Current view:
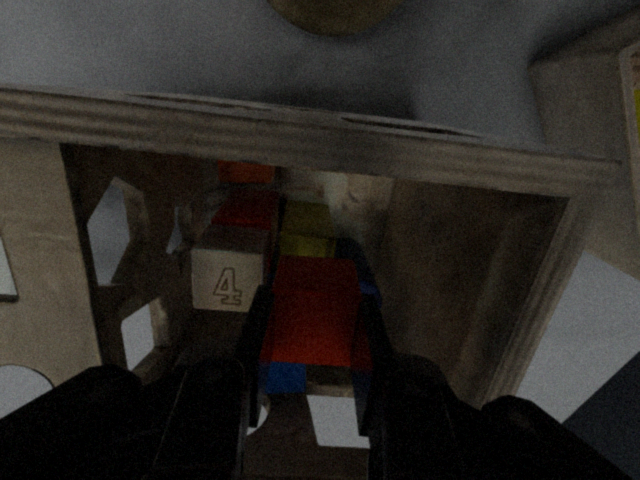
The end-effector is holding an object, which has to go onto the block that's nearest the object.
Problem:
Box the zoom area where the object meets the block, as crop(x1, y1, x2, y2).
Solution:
crop(230, 160, 460, 390)
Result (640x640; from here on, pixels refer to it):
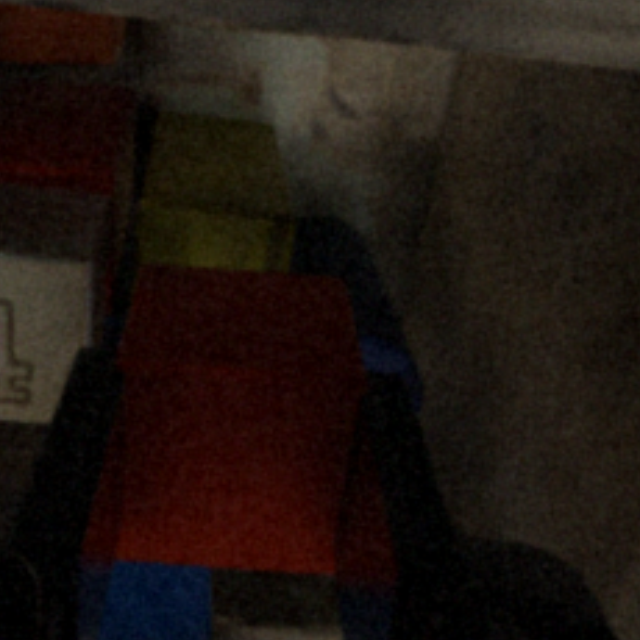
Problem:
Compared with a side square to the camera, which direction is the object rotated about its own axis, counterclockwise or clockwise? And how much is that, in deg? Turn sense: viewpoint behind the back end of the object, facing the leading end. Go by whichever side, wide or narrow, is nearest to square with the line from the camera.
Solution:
2 degrees clockwise
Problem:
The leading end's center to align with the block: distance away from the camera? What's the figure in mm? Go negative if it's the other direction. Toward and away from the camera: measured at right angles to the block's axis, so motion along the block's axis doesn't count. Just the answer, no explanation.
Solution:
5.3
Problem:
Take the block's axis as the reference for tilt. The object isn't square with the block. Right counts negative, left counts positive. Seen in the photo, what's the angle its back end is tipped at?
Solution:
3°
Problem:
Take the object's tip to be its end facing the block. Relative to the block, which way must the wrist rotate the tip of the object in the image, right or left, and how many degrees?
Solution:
Left, 3 degrees
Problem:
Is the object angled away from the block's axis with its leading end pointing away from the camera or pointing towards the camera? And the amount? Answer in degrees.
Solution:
1 degree away
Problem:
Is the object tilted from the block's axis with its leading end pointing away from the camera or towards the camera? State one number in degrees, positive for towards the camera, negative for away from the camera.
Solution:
-1
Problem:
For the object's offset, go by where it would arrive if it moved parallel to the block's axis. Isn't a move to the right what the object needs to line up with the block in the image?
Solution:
No
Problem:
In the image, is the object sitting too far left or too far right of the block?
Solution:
Right
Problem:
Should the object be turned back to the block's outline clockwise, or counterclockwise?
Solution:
clockwise
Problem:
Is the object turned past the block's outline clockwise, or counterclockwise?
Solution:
counterclockwise
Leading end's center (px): [237, 356]
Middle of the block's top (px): [210, 279]
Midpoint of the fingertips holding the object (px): [235, 422]
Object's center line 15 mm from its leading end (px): [234, 417]
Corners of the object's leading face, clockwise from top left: [141, 259], [347, 275], [324, 444], [135, 431]
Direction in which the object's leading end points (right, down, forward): [0.01, -0.39, 0.92]
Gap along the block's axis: 34.7 mm
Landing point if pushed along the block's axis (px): [231, 252]
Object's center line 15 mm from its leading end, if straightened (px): [240, 418]
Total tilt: 3 degrees
